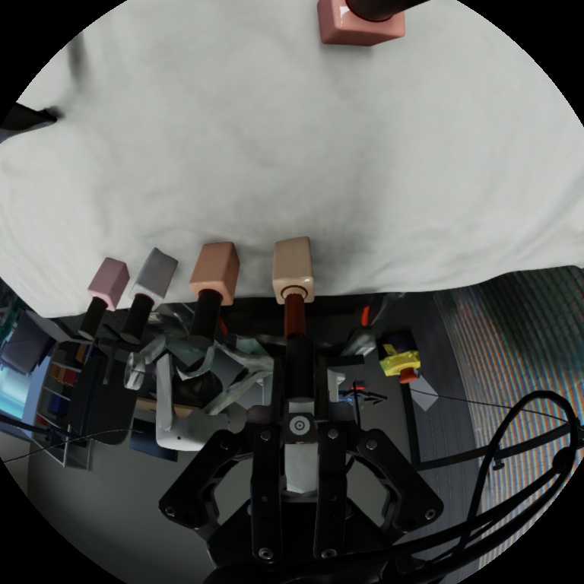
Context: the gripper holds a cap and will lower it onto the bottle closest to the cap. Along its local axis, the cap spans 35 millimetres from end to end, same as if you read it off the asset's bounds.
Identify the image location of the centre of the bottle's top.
(295, 337)
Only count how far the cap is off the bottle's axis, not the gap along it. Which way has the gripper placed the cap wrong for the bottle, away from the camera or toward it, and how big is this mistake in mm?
Away from the camera, 3.2 mm.
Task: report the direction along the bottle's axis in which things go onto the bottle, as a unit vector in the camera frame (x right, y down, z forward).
[-0.01, -0.79, 0.62]
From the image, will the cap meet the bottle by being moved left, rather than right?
Yes
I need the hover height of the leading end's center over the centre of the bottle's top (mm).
2.5 mm
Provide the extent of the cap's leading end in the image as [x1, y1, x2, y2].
[286, 337, 314, 348]
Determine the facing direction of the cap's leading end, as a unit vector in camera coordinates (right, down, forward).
[0.01, -0.79, 0.61]
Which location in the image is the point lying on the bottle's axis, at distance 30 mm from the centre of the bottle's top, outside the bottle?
(296, 386)
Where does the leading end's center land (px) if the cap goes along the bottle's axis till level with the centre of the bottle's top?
(300, 339)
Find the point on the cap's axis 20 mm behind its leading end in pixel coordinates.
(300, 375)
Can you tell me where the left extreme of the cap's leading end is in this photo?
(286, 343)
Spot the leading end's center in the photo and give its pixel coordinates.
(300, 343)
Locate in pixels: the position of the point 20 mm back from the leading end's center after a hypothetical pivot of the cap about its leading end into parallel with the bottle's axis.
(301, 375)
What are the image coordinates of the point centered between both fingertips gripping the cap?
(300, 364)
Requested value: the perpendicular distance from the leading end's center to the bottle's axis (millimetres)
4.5 mm
